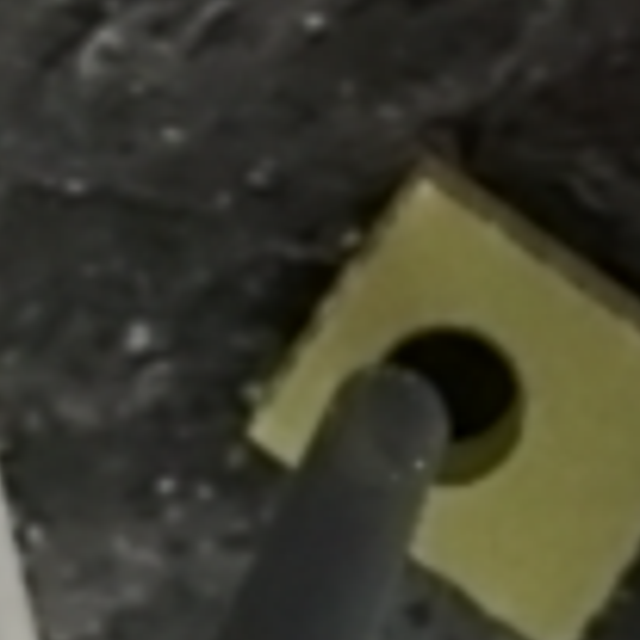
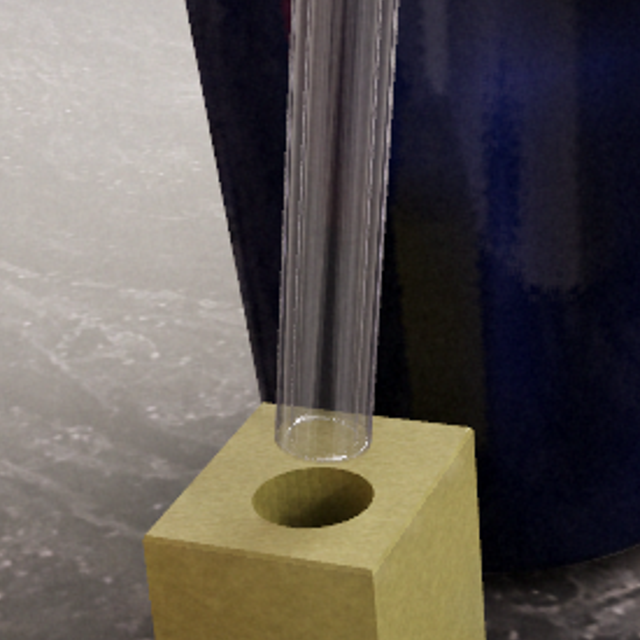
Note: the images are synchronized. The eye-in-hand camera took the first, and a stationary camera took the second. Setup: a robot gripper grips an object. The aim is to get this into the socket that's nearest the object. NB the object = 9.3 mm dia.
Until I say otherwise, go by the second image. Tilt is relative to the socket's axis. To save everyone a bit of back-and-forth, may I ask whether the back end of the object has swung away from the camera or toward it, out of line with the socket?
Toward

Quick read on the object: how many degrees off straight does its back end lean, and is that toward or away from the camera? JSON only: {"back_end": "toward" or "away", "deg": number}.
{"back_end": "toward", "deg": 3}

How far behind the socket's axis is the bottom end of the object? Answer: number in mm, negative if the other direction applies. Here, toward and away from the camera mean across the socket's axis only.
-4

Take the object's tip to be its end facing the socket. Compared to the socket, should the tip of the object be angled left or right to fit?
Right.

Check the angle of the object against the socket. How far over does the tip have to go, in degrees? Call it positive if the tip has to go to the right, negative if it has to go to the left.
+7°

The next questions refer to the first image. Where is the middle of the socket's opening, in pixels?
(446, 406)

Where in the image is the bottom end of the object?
(384, 426)

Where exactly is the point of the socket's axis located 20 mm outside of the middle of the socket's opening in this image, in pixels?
(444, 434)

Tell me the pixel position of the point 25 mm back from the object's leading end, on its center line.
(352, 504)

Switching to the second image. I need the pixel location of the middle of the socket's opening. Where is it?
(312, 497)

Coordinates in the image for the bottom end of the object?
(322, 439)

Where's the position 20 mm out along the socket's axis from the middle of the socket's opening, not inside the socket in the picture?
(296, 314)

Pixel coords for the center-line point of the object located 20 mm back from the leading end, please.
(332, 251)

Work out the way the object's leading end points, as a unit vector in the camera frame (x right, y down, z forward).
[-0.02, 0.90, 0.44]

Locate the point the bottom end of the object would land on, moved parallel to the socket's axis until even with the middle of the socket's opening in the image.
(329, 517)

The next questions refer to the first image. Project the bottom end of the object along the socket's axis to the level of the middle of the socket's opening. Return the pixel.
(387, 414)
